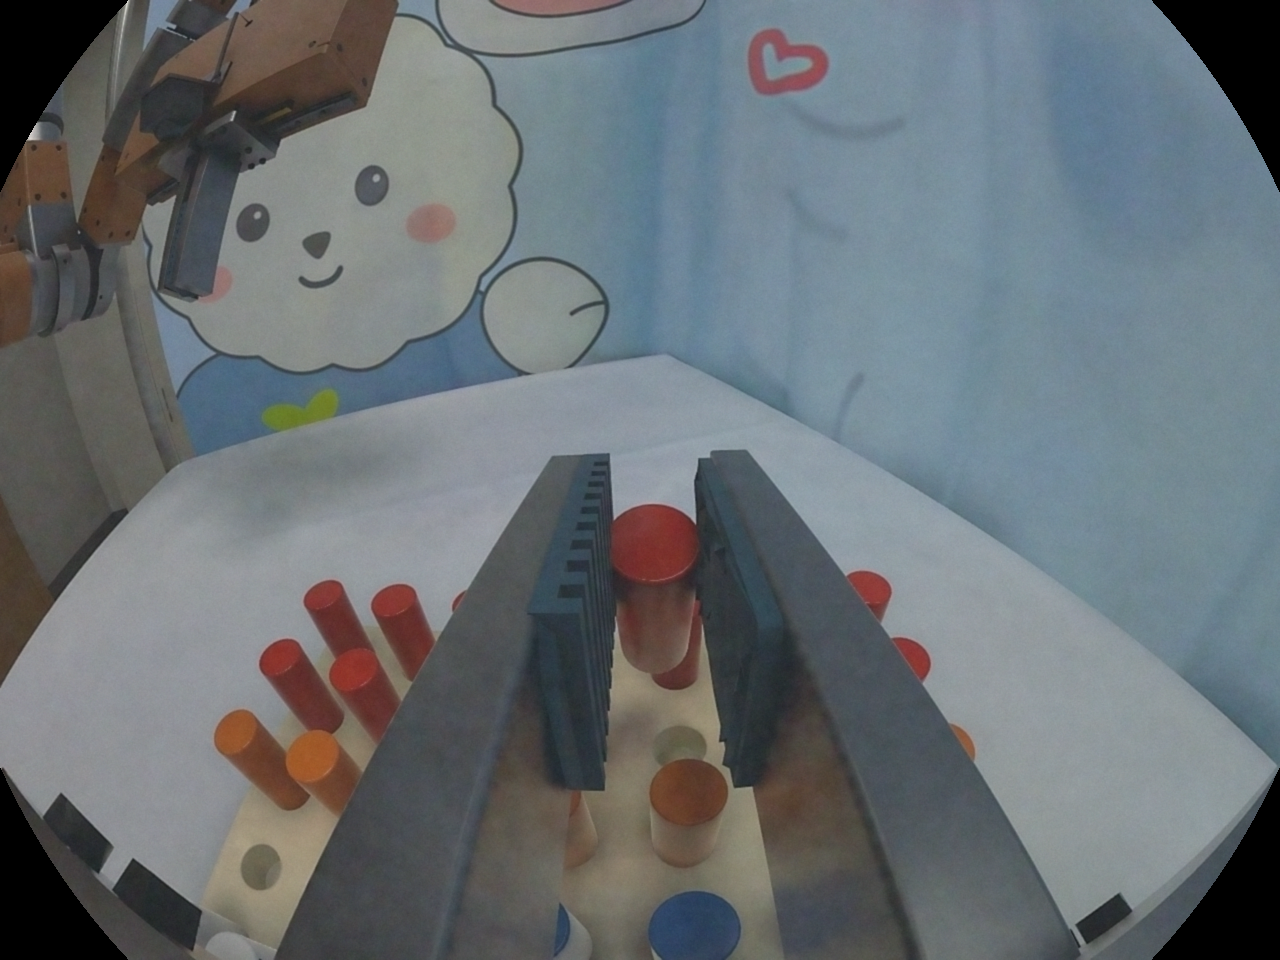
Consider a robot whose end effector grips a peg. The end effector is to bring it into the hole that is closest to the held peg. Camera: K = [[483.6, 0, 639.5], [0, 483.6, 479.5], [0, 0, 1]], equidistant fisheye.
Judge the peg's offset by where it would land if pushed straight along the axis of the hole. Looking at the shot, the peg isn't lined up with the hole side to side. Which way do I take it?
Right
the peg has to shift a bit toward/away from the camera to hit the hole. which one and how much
toward, 6.4 mm
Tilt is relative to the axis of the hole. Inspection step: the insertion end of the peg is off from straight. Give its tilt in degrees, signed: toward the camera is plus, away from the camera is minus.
-20°
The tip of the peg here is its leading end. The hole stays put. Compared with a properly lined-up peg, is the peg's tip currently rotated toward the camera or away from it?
The tip is rotated 20° away from the camera.
